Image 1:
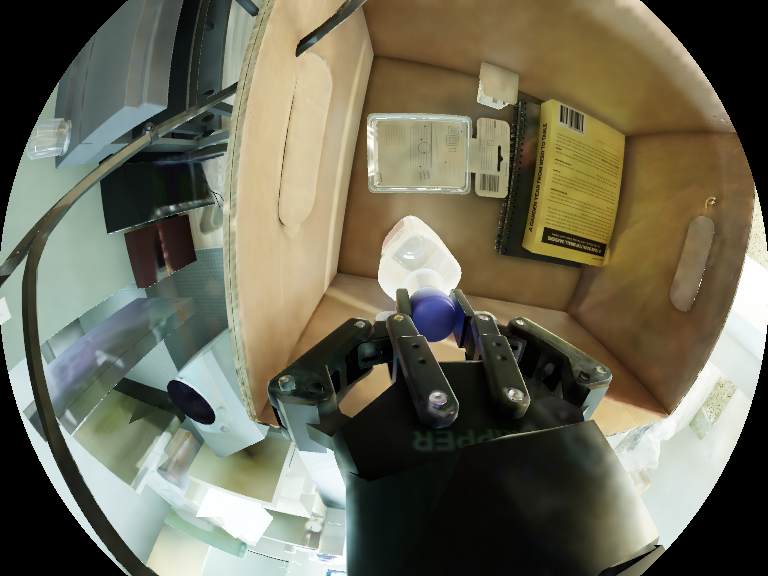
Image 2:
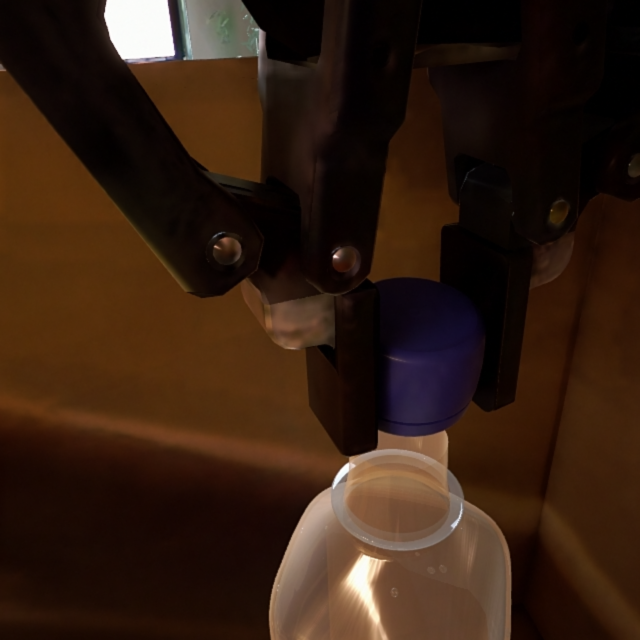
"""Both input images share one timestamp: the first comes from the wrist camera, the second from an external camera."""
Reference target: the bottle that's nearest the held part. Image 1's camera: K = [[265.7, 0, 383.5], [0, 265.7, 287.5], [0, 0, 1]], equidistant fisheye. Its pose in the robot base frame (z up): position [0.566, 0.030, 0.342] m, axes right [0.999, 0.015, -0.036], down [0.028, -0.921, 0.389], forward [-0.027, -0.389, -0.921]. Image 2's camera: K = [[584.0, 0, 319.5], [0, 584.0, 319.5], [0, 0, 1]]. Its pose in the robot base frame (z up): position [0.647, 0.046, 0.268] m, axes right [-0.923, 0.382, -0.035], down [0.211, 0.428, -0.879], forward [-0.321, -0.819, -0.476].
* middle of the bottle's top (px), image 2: (398, 436)
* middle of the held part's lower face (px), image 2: (403, 389)
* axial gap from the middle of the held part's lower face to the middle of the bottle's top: 14 mm
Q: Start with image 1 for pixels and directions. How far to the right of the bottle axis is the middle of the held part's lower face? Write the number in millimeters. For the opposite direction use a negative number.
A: 0
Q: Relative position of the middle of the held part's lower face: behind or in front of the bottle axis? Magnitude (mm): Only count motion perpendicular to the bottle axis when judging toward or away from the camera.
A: in front, 1 mm
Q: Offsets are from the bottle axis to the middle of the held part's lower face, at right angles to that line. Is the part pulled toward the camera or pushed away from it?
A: pulled
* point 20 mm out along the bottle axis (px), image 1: (429, 314)
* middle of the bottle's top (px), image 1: (426, 300)
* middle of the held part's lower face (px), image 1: (428, 308)
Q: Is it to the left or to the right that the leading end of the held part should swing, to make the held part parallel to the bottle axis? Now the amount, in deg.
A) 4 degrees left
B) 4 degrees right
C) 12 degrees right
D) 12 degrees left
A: B
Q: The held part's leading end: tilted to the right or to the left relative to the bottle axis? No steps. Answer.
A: left
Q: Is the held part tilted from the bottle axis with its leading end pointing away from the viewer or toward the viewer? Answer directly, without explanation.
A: away
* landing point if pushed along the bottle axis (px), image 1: (425, 299)
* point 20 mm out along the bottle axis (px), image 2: (401, 365)
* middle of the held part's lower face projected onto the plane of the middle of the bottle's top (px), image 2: (401, 437)
